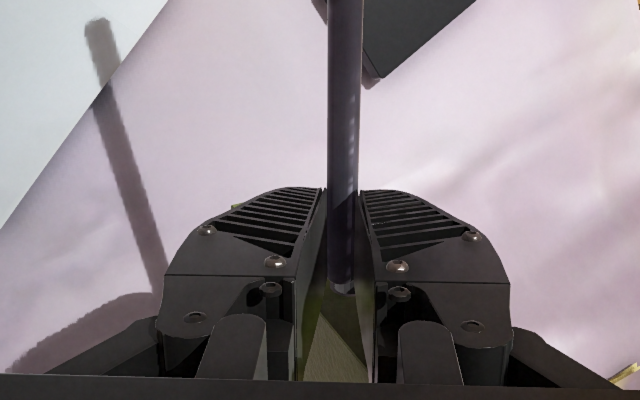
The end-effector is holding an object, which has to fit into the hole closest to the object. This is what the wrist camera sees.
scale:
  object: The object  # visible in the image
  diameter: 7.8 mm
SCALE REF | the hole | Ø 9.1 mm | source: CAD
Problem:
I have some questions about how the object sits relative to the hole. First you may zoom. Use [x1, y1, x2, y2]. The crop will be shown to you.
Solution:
[200, 170, 380, 350]
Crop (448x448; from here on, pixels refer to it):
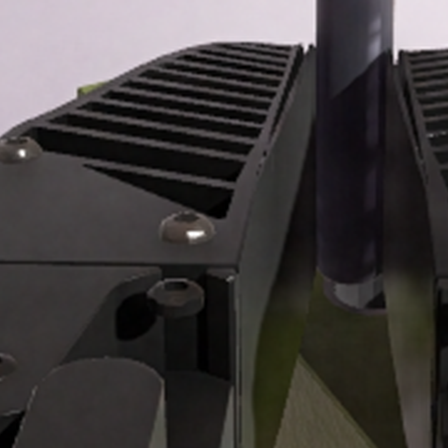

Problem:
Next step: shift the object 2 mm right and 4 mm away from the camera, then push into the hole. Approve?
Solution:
Yes. It's already straight, so go ahead.

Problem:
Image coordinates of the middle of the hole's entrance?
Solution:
(371, 285)

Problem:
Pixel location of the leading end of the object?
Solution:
(350, 269)

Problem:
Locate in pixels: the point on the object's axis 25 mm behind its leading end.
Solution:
(354, 66)

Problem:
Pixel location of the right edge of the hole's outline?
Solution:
(412, 286)

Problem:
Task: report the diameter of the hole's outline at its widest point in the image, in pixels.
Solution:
80 px

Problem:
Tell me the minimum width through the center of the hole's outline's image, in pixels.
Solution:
46 px

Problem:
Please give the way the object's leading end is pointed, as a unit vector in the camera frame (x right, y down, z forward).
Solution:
[0.00, 0.89, 0.45]

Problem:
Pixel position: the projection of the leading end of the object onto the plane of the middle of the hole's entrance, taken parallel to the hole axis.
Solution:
(350, 305)

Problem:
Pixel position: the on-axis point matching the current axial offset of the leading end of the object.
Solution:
(372, 249)
